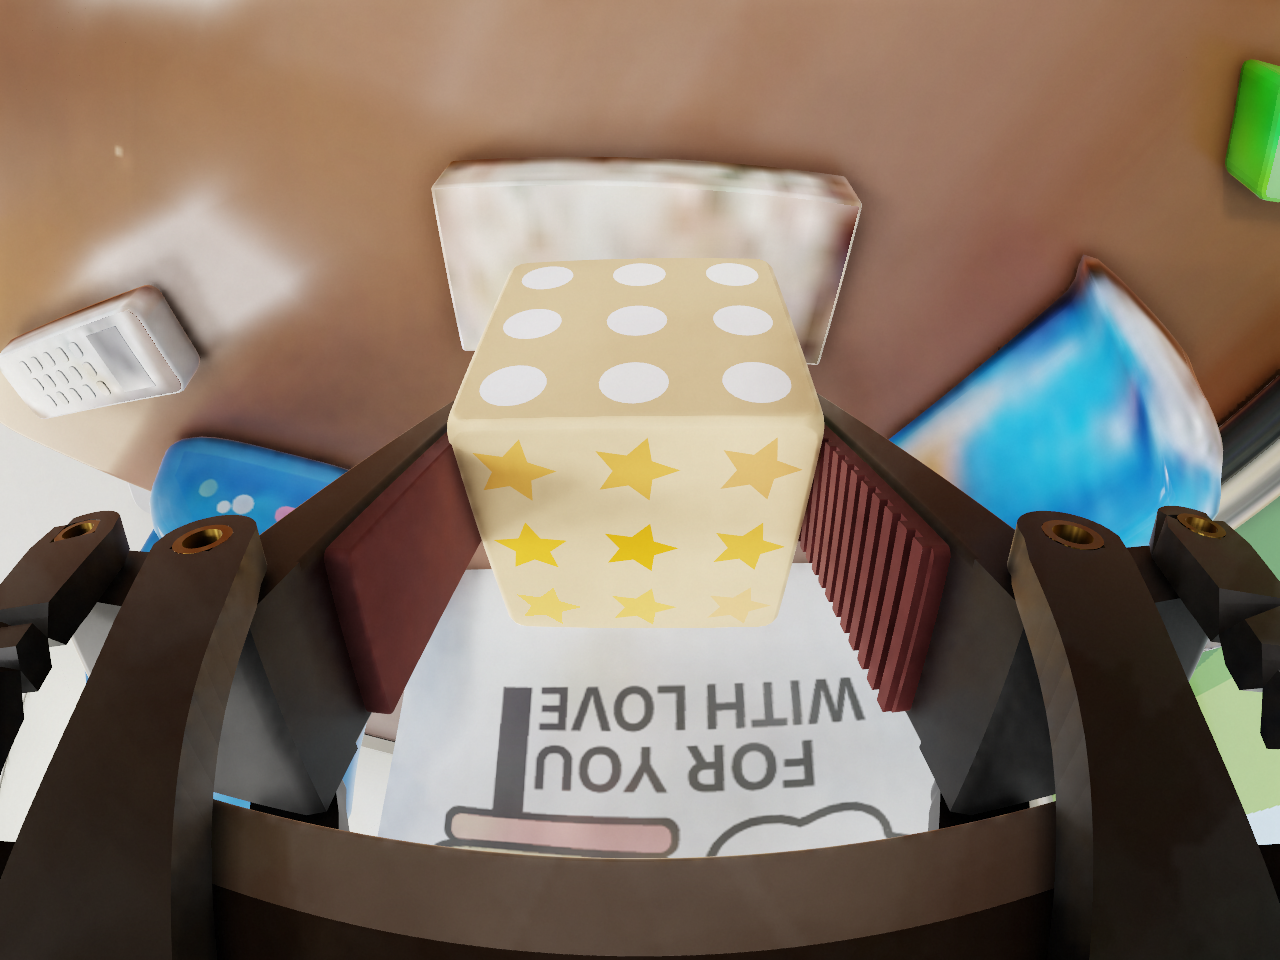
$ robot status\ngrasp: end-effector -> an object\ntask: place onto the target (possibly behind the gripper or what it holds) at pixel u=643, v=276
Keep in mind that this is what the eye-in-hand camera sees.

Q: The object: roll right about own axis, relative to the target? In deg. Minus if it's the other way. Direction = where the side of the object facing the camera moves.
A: -3
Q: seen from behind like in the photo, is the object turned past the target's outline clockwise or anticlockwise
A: anticlockwise
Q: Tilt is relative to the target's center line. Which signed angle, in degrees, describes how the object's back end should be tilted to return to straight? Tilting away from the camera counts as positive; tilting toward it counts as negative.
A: +6°
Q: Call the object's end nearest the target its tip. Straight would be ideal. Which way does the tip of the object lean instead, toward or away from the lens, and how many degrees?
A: Away from the lens, 6°
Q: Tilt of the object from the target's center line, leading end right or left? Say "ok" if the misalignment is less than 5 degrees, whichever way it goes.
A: ok
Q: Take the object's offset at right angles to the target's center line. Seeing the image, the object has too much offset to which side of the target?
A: The right
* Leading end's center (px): (643, 362)
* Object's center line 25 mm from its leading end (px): (641, 430)
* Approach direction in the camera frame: [0.03, -0.78, 0.63]
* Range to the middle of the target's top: 17.7 cm
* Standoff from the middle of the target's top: 38.1 mm
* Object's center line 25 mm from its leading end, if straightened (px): (640, 439)
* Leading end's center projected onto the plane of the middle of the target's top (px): (647, 278)
